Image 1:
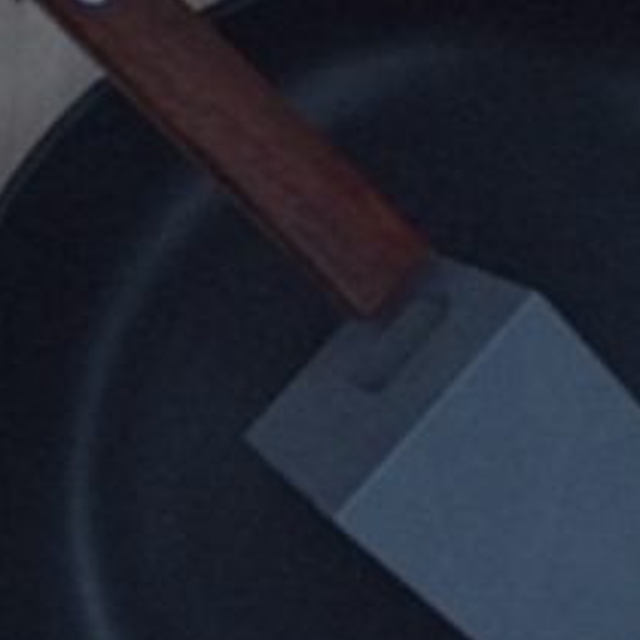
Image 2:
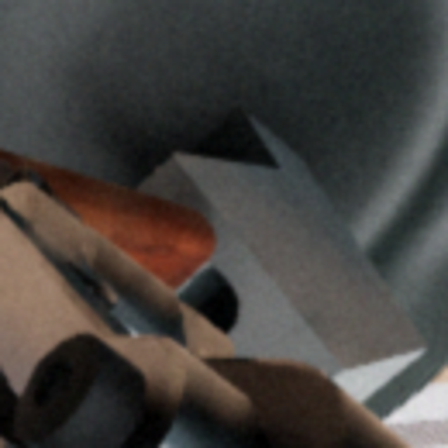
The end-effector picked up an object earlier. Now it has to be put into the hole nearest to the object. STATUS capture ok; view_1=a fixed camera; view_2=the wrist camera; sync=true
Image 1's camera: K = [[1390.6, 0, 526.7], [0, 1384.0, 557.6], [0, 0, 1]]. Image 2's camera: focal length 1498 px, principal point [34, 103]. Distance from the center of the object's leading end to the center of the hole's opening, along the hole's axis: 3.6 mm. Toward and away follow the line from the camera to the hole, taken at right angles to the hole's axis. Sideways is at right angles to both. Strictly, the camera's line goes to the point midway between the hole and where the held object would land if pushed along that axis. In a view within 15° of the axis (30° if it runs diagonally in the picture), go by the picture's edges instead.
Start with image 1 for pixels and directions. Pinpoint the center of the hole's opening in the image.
[401, 341]

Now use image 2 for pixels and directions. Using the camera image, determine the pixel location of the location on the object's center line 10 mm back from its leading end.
[144, 247]

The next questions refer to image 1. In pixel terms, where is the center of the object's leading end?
[394, 286]

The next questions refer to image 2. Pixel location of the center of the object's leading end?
[173, 255]

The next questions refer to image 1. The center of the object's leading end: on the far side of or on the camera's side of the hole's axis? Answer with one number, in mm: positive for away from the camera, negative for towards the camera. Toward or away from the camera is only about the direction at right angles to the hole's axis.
8.6

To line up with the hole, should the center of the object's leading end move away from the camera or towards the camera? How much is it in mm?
8.6 mm towards

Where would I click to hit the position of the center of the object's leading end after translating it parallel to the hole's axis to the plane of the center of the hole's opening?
[409, 301]

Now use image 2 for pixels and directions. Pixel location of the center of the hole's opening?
[181, 317]

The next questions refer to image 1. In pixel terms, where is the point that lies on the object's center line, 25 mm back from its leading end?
[279, 171]

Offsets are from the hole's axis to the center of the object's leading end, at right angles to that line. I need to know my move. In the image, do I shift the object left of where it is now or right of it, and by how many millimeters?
Left of it, 5.3 mm

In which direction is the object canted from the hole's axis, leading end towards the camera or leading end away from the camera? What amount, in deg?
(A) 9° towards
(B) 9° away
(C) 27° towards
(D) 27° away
A

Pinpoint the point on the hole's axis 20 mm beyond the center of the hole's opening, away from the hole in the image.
[313, 252]

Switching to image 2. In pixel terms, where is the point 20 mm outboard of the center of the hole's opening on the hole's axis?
[134, 322]

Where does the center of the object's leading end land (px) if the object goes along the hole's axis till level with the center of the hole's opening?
[181, 255]
